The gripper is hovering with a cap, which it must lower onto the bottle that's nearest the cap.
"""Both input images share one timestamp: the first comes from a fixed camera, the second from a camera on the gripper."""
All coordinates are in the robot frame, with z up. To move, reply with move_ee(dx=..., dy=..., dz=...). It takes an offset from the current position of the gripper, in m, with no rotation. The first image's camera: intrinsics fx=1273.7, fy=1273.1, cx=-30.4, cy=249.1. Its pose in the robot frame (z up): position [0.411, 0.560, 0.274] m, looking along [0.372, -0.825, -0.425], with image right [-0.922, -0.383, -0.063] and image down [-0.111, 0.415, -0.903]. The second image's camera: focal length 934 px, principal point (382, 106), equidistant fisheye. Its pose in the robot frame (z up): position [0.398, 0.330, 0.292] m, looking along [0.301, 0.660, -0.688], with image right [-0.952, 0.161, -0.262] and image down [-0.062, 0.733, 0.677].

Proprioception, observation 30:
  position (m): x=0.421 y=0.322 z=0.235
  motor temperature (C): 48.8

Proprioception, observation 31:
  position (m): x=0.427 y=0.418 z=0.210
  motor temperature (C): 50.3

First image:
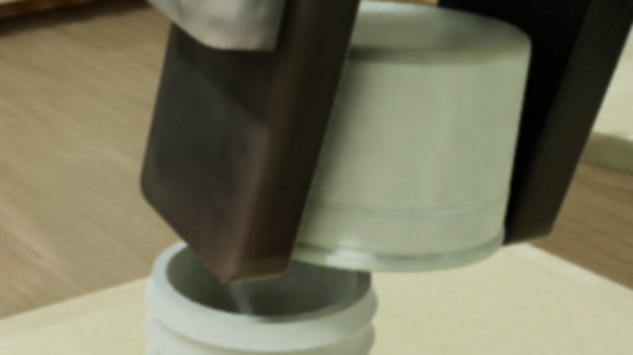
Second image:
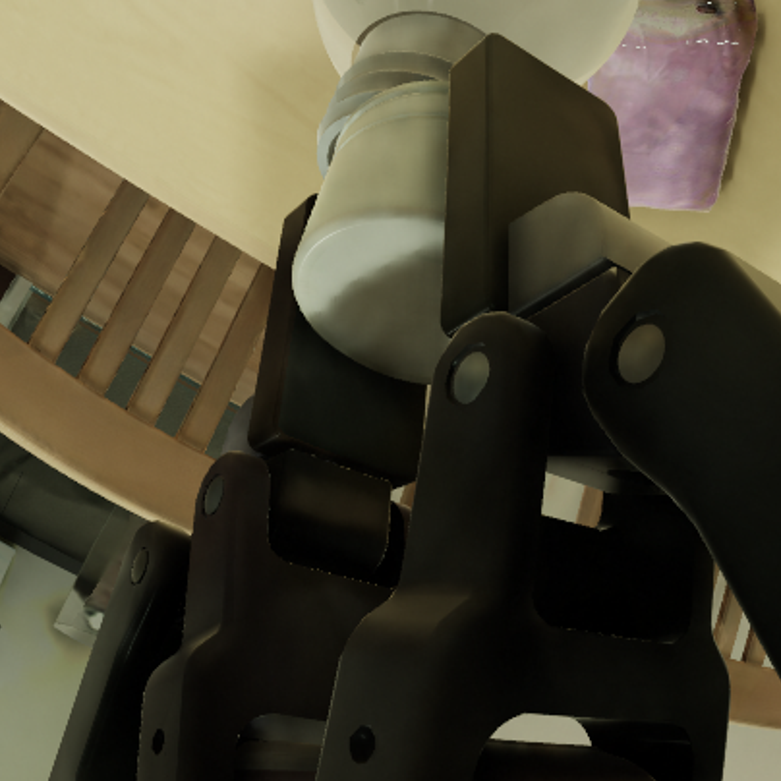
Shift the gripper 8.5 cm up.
move_ee(dx=0.000, dy=0.000, dz=0.085)

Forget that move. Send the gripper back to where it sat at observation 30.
move_ee(dx=-0.006, dy=-0.096, dz=0.025)
